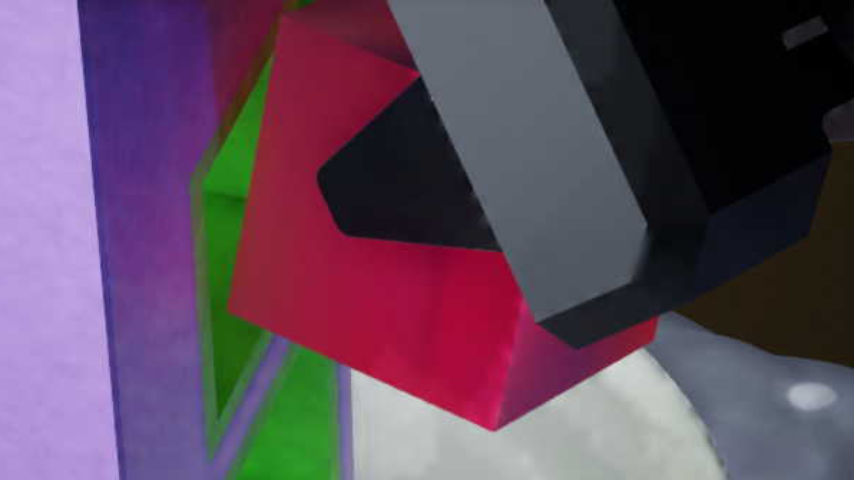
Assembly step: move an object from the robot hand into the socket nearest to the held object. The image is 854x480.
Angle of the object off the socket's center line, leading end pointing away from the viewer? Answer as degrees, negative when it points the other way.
+12
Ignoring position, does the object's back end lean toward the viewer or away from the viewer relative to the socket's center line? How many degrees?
Toward, 12°
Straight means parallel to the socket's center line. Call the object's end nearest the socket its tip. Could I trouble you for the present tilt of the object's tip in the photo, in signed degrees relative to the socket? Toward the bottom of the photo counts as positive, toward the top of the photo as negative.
-10°
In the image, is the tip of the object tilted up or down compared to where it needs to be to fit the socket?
up
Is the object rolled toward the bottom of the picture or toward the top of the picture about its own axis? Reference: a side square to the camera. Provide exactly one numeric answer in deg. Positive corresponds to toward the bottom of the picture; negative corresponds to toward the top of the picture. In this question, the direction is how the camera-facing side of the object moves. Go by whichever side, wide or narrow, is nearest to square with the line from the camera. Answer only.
+26
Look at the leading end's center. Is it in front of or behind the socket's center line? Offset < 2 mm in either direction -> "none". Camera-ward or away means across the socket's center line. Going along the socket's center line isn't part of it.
In front
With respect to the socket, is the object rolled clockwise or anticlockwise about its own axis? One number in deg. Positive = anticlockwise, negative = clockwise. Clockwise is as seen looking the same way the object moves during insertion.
-22
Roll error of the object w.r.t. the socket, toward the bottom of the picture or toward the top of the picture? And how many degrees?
Up, 22°
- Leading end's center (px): [339, 126]
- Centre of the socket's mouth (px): [264, 201]
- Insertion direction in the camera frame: [-0.95, -0.21, 0.24]
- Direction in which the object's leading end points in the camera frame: [-0.82, -0.37, 0.43]
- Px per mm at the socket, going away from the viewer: 1.7
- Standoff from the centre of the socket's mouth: 11 mm
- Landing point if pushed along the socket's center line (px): [273, 112]
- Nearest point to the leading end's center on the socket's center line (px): [330, 215]
